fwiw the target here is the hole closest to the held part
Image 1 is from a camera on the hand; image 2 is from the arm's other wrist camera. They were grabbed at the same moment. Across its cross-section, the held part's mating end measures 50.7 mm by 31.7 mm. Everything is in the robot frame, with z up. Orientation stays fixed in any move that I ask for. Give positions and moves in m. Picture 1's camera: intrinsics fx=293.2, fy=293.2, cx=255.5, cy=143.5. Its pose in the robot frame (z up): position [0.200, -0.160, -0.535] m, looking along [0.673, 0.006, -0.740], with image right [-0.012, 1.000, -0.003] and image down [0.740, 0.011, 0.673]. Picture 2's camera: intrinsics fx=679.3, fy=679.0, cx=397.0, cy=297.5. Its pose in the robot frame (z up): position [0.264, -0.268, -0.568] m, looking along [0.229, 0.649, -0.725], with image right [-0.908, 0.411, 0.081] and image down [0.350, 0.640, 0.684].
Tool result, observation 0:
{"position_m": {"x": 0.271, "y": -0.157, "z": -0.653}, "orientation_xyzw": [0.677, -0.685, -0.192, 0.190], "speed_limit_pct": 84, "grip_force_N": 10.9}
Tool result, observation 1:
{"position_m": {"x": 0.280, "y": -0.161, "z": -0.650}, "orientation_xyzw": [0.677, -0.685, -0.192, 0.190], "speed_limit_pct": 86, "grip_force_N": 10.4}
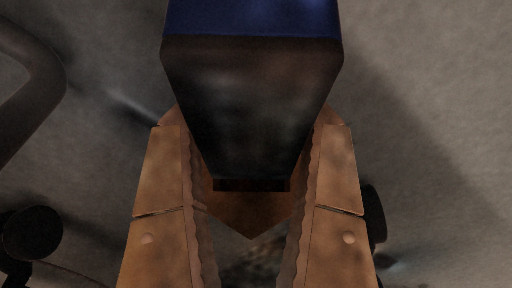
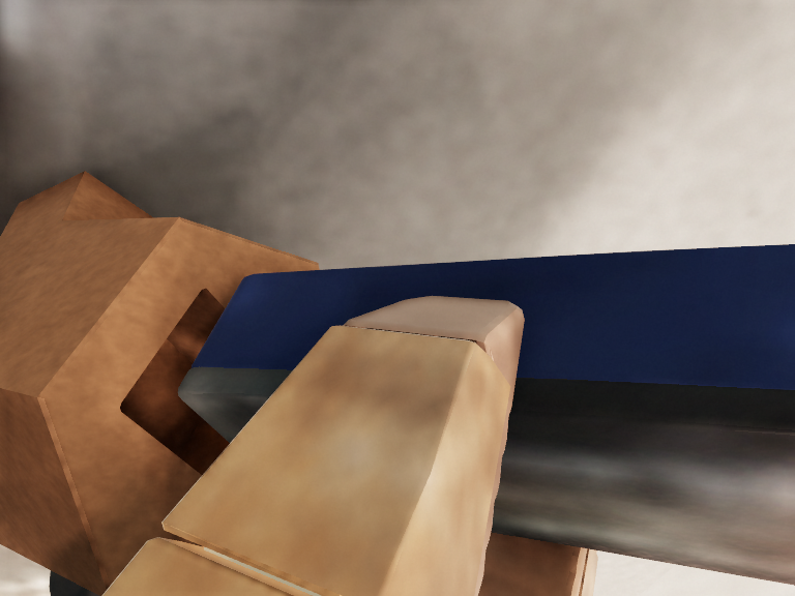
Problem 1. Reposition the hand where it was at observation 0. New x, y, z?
{"x": 0.271, "y": -0.157, "z": -0.653}
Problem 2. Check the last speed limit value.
86%
